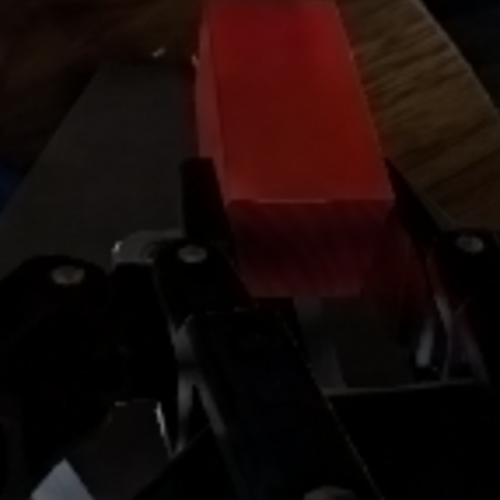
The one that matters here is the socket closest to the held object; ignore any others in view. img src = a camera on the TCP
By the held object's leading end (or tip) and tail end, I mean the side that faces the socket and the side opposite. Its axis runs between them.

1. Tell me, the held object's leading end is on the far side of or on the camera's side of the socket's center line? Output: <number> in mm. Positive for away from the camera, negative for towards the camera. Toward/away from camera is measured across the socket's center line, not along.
5.5

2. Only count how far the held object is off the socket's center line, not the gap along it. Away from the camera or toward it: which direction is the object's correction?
Toward the camera.

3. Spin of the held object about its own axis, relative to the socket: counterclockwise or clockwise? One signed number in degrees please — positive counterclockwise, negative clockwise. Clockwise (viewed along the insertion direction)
-1

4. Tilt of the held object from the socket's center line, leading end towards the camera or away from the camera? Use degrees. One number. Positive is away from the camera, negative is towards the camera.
12

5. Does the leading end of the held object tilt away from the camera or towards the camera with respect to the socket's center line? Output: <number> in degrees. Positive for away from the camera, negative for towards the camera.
12

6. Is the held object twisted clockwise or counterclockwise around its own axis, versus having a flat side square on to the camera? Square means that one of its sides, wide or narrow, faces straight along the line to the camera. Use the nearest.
Counterclockwise

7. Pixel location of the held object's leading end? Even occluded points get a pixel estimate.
[269, 185]

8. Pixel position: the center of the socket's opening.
[251, 291]

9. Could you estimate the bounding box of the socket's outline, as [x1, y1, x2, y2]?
[172, 208, 346, 396]

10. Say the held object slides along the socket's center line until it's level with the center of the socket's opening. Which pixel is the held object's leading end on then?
[252, 276]

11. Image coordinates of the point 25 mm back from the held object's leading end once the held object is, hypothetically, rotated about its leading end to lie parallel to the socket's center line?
[286, 85]
